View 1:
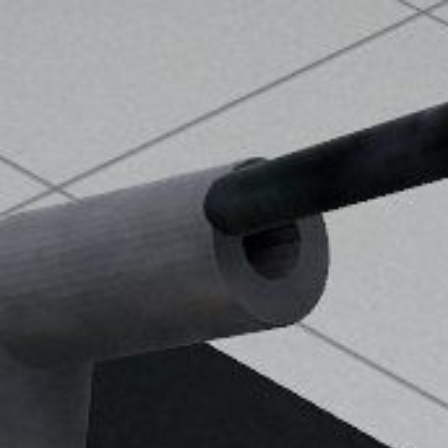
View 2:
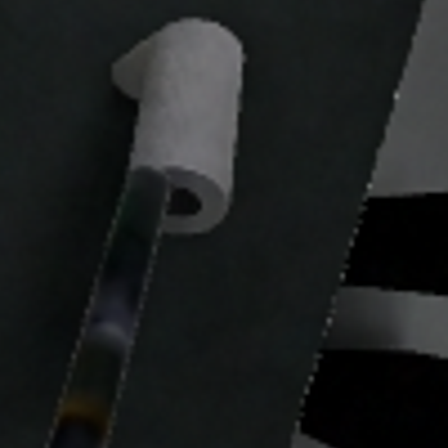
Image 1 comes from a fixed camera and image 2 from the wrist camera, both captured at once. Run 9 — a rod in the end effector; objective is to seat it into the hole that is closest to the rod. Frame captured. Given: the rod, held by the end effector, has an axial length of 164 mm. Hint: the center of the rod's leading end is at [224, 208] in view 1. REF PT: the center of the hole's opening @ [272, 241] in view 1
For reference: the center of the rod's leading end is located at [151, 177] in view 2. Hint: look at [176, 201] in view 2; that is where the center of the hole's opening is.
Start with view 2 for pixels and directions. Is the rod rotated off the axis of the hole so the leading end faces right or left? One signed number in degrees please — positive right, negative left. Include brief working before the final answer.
Leading end at [151, 177]
30 mm back along its center line: [113, 315]
If it were straight, that would be at [126, 329]
The difference has a component of 15.0 px left
At about 6.71 px/mm, that's 15.0 / 6.71 = 2.2 mm
Its back end leans asin(2.2 / 30) = 4° that way, so its leading end points right
Answer: 4
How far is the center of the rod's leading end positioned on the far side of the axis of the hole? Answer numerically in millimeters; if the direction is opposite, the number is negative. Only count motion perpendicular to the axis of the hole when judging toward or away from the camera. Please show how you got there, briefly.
View 2: leading end at [151, 177], hole at [176, 201]
View 1: leading end at [224, 208], hole at [272, 241]
Let g be the gap along the axis, d the offset away from view 2's camera, and s the offset to the right in view 2
s ≈ -4.9 mm
In view 2 it looks -3.4 mm out along the axis: 0.77 g + 0.63 d + 0.01 s = -3.4
In view 1 it looks -4.4 mm across the axis (down is positive): 0.88 d - 0.48 s = -4.4
Solving: g = 1.9 mm, d = -7.7 mm
Answer: -7.7
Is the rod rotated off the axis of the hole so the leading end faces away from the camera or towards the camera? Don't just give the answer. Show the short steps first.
If it were straight, the rod would be seen about 50° from end-on
It's seen about 45° from end-on
Its back end leans 50 - 45 = 5° towards the camera, so its leading end points away from the camera
Answer: away
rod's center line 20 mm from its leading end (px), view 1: [348, 170]
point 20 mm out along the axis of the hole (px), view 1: [411, 213]
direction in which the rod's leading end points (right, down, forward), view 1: [-0.71, 0.08, 0.70]
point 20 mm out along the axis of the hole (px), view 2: [163, 297]
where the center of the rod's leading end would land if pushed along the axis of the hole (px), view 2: [152, 168]
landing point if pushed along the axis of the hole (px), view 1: [211, 210]
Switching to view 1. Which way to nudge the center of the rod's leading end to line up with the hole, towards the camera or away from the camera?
away
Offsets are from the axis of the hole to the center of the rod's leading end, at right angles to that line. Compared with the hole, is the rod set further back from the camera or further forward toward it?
Further forward
